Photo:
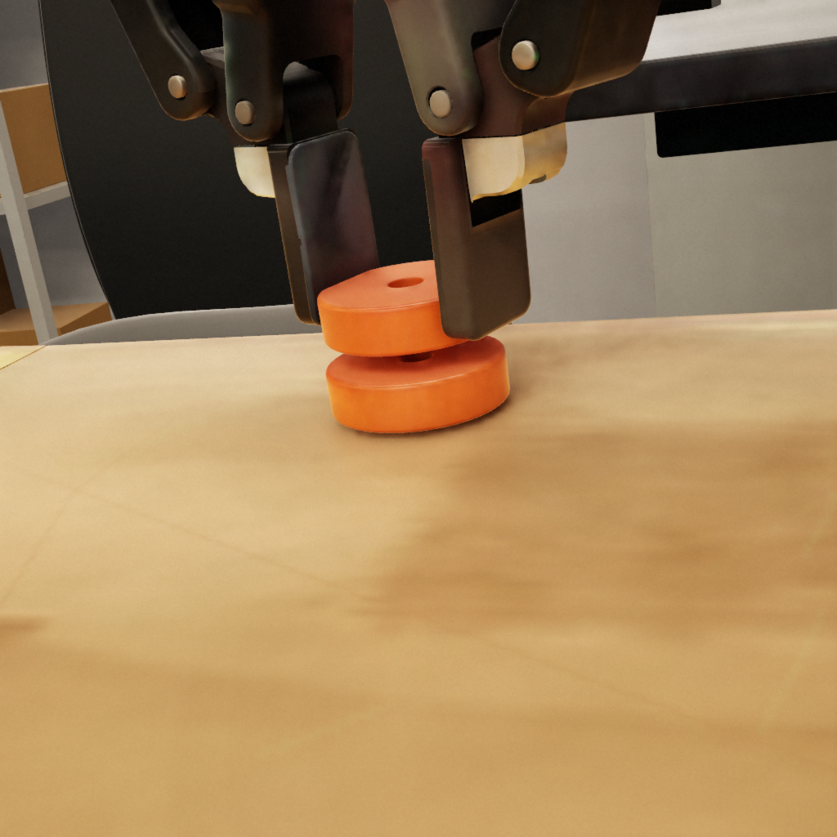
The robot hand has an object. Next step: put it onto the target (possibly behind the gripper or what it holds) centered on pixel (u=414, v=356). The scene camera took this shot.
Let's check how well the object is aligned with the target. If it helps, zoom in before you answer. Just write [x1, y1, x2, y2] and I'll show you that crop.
[250, 160, 590, 500]
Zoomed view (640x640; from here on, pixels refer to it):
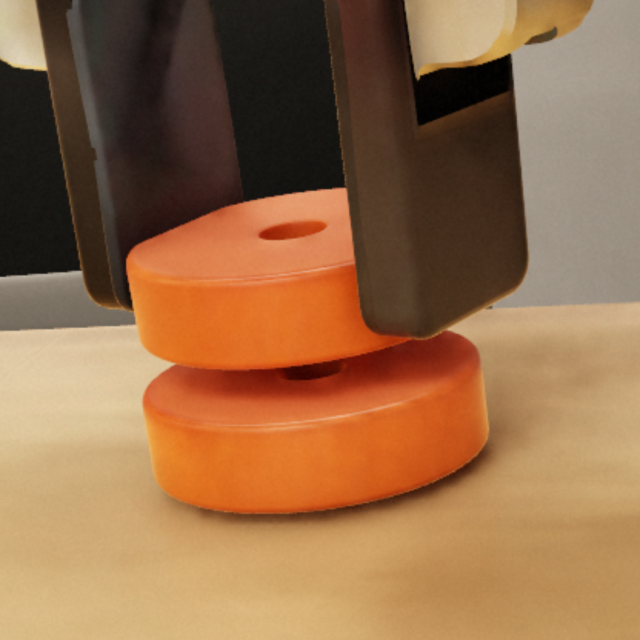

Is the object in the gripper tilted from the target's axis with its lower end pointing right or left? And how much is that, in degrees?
1 degree right

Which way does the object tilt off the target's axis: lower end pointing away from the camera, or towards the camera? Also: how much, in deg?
1 degree away

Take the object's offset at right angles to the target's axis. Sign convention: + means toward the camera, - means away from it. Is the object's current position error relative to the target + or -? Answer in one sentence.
The error is -.
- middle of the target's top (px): (310, 369)
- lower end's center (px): (307, 319)
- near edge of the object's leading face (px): (314, 369)
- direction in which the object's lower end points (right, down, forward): [0.14, 0.93, 0.35]
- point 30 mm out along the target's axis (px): (271, 92)
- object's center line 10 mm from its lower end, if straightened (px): (295, 230)
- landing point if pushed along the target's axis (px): (312, 357)
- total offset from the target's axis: 4.3 mm
